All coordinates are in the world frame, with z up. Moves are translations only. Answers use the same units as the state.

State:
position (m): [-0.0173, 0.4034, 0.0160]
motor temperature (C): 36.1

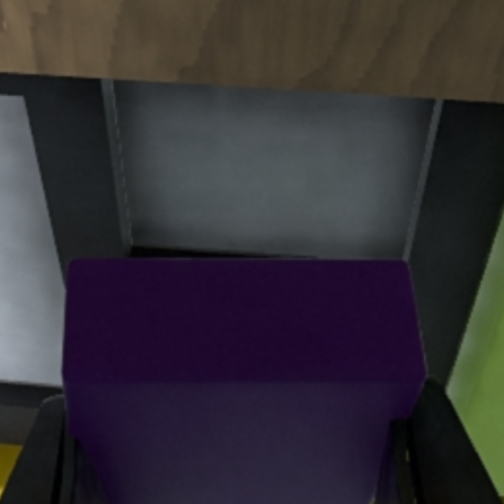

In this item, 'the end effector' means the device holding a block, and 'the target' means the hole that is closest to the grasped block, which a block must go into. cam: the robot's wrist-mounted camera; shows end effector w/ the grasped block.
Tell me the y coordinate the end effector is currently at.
0.4034 m
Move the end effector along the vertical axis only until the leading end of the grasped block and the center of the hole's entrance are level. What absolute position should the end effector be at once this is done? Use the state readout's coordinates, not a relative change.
[-0.0173, 0.4034, -0.0007]
